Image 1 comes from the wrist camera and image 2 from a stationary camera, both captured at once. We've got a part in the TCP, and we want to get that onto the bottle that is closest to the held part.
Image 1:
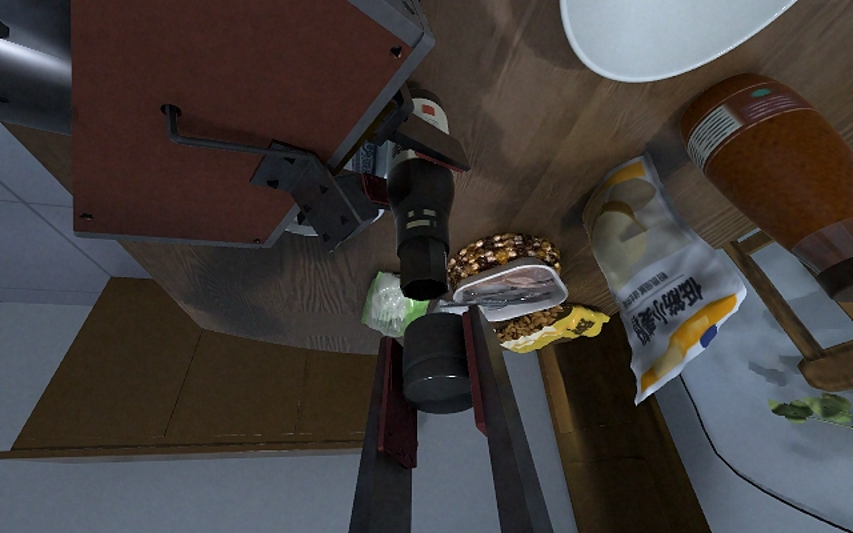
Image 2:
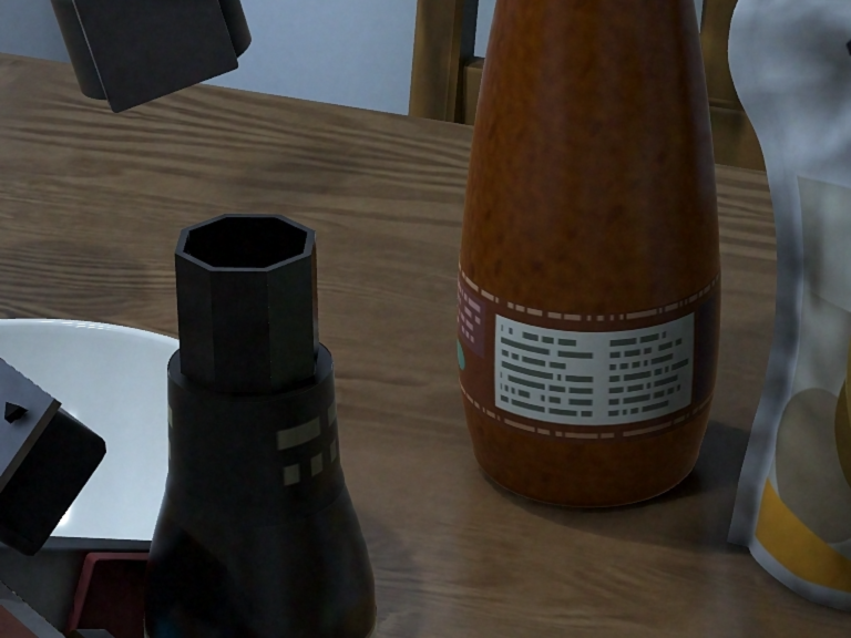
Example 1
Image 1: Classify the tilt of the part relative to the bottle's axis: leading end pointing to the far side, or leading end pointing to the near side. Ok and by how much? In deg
14.9 degrees to the far side
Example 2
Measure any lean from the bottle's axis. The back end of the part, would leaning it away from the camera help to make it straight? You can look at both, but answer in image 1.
Yes
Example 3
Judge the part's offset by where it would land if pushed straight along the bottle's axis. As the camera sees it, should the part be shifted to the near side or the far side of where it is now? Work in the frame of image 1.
the far side
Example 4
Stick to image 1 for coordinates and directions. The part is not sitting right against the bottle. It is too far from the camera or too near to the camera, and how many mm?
Too near to the camera, by 14.7 mm.
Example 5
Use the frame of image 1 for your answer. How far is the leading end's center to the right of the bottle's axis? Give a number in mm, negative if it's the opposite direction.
6.2
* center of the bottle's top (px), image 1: [424, 290]
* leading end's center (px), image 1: [440, 335]
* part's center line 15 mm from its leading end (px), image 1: [442, 367]
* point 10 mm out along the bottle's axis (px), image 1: [425, 307]
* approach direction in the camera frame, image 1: [-0.04, -0.84, 0.55]
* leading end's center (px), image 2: [165, 62]
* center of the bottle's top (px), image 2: [246, 241]
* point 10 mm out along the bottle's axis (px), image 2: [244, 189]
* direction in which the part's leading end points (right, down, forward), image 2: [0.26, 0.88, 0.40]
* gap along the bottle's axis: 30.6 mm
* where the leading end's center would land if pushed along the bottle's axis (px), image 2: [173, 222]
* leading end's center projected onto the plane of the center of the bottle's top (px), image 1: [436, 274]
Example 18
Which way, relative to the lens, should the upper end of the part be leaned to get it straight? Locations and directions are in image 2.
Toward the lens
